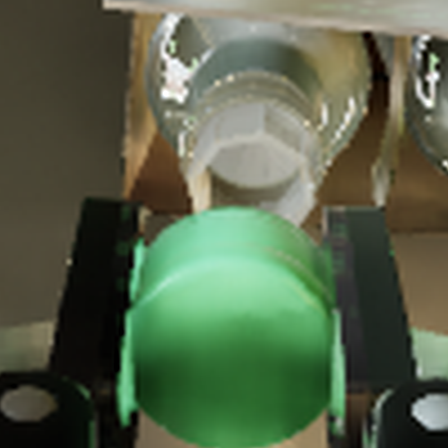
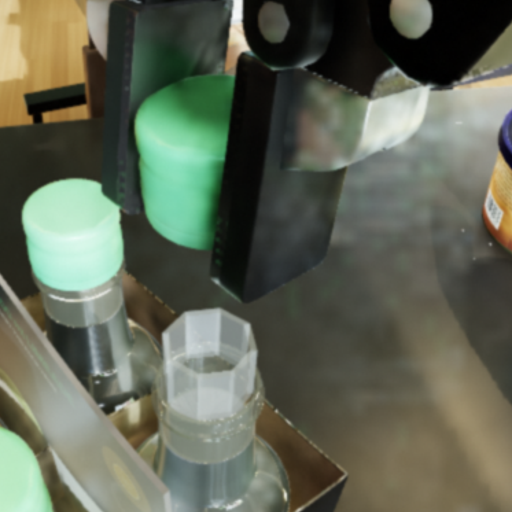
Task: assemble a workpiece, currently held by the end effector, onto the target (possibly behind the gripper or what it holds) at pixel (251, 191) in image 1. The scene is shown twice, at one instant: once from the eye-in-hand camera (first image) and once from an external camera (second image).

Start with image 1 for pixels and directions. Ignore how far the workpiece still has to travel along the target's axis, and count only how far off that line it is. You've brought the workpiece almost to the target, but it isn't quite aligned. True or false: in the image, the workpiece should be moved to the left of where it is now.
False
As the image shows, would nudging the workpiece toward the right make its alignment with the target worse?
No
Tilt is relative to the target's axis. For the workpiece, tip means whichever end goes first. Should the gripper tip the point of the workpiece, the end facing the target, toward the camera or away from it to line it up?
Toward the camera
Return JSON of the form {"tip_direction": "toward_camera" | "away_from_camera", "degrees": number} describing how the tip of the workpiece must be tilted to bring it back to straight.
{"tip_direction": "toward_camera", "degrees": 3}
